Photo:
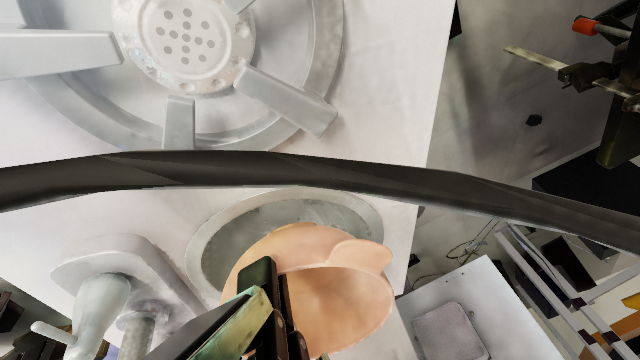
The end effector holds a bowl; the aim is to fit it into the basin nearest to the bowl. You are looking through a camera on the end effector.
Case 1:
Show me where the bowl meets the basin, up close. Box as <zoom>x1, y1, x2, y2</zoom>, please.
<zoom>130, 10, 480, 360</zoom>
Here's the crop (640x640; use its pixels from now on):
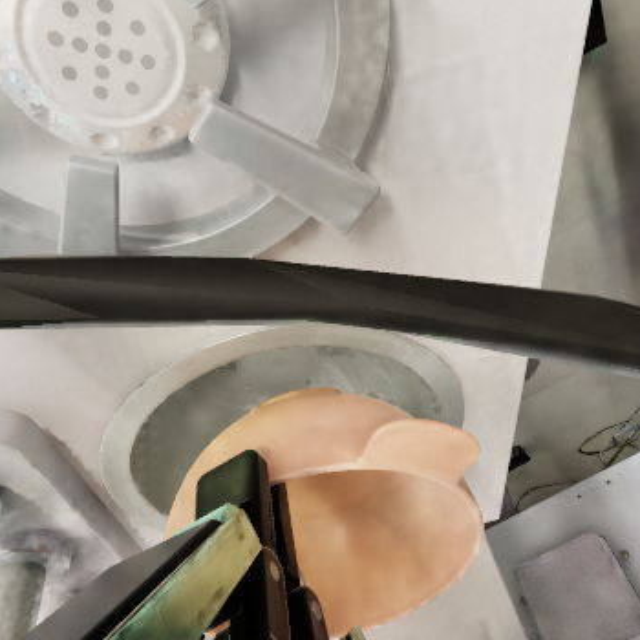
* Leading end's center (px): [310, 446]
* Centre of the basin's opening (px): [295, 455]
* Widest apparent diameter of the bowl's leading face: 168 px
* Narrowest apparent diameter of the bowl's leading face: 108 px
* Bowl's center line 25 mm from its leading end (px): [318, 495]
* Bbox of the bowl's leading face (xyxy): [225, 385, 391, 497]
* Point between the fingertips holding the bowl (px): [243, 478]
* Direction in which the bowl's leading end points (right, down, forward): [-0.18, -0.60, 0.78]
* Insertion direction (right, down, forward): [-0.21, -0.65, 0.73]
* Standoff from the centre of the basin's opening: 0.0052 m
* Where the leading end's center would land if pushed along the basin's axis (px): [308, 437]
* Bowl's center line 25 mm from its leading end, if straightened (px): [320, 497]

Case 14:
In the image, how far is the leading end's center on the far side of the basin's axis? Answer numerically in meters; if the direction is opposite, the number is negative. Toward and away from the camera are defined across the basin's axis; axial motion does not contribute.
-0.0118

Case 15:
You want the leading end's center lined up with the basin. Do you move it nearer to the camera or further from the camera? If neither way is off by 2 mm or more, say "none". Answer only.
Further

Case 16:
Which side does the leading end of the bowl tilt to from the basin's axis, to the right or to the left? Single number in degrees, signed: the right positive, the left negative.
1

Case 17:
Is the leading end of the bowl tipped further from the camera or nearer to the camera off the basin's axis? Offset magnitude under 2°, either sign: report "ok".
Further

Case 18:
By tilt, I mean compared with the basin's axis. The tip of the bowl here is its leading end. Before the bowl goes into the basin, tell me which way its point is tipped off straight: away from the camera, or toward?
Away

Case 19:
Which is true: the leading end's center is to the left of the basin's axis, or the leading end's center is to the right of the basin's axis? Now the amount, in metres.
0.0075 m right

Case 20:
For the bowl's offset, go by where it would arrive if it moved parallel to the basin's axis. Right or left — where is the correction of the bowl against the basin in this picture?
Left
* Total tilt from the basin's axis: 4°
